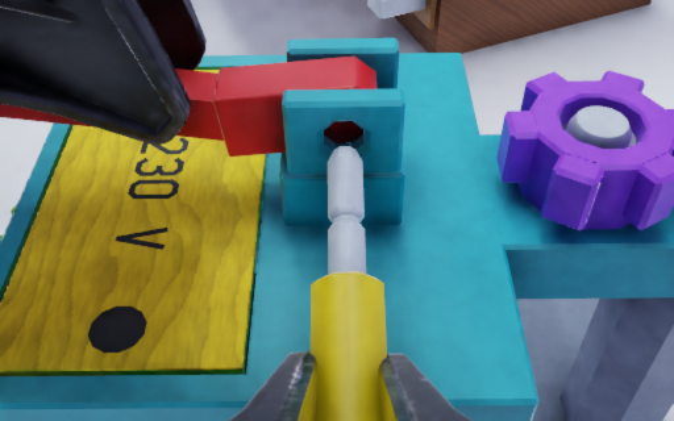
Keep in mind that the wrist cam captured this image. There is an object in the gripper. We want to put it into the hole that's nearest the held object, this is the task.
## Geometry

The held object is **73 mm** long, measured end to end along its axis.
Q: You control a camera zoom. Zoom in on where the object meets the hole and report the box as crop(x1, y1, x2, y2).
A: crop(270, 70, 480, 280)
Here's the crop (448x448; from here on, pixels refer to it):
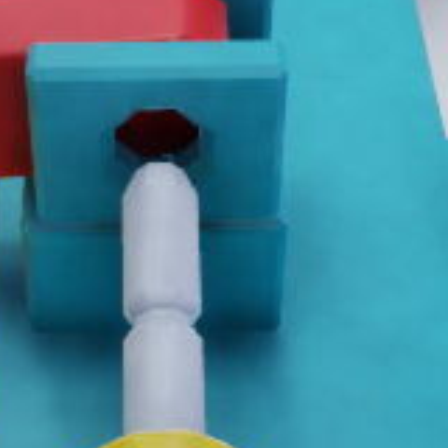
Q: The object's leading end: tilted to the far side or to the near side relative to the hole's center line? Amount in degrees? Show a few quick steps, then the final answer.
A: If it were straight, the object would be seen about 41° from end-on
It's seen about 57° from end-on
Its tail end leans 57 - 41 = 16° to the far side, so its leading end points to the near side
So: 16 deg to the near side
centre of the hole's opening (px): (157, 151)
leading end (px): (159, 173)
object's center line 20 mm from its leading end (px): (162, 335)
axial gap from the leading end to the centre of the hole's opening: 3.6 mm
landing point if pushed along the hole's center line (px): (159, 151)
